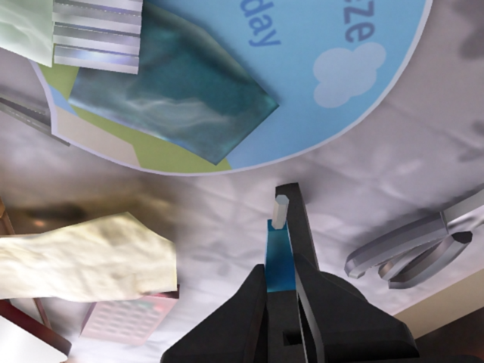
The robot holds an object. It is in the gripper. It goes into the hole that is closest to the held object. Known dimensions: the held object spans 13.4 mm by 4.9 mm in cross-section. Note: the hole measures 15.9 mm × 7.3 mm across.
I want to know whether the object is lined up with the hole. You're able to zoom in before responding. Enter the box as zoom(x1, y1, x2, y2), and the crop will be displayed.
zoom(200, 190, 370, 360)
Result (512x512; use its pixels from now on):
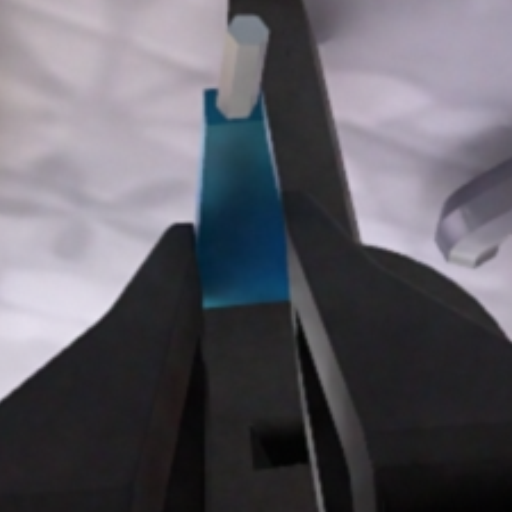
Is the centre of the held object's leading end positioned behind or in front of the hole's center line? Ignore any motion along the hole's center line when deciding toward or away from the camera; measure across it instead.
Behind
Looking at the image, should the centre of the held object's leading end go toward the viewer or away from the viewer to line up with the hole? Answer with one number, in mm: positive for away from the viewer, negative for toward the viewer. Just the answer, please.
-8.7
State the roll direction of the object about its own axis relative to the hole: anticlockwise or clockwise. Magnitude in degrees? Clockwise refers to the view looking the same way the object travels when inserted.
Clockwise, 1°
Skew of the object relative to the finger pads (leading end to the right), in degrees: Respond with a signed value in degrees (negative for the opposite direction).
-2
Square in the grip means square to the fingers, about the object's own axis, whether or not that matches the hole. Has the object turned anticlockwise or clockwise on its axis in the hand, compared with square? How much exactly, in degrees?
Clockwise, 1°
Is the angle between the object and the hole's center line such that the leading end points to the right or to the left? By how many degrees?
Left, 11°
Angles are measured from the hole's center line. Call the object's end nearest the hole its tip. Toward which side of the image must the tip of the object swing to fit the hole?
Right
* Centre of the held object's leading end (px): (244, 290)
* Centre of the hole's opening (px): (307, 437)
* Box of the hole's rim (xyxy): [248, 404, 367, 470]
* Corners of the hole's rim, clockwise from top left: (248, 420), (361, 404), (367, 455), (252, 470)
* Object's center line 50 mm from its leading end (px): (235, 45)
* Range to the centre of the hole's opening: 21.8 cm
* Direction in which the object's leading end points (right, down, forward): [0.08, 0.66, 0.74]
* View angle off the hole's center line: 26°
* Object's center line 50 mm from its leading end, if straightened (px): (139, 57)
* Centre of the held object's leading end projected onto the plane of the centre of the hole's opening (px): (286, 383)
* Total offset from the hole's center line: 8.7 mm
